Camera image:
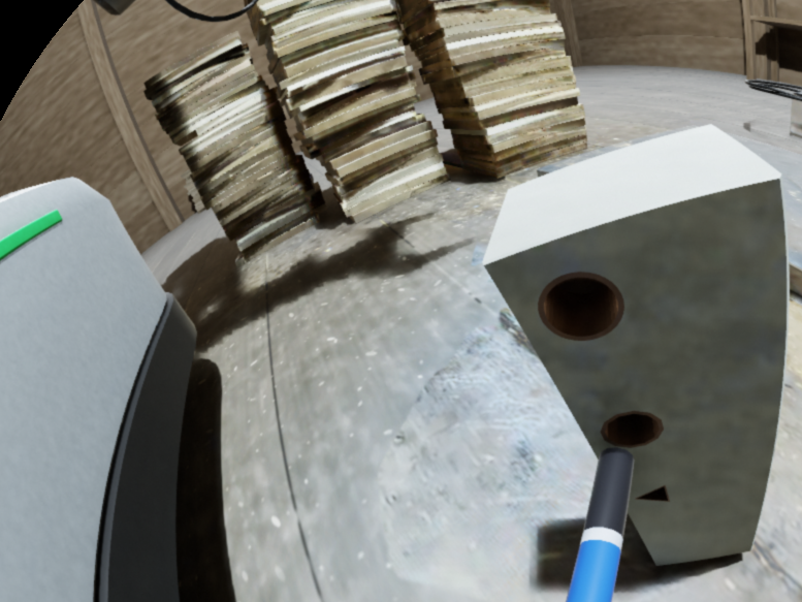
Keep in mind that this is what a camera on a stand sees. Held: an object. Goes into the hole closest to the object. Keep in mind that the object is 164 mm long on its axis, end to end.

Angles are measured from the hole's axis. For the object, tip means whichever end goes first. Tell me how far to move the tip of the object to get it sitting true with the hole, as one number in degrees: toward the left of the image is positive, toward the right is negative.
8°
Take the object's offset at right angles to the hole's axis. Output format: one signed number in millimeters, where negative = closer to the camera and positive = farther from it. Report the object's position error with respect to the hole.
5.2
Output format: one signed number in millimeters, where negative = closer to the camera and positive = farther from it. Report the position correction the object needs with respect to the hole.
-5.2
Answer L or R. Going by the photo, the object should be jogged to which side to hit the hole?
R
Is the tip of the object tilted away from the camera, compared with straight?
Yes
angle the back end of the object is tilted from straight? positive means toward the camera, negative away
+8°
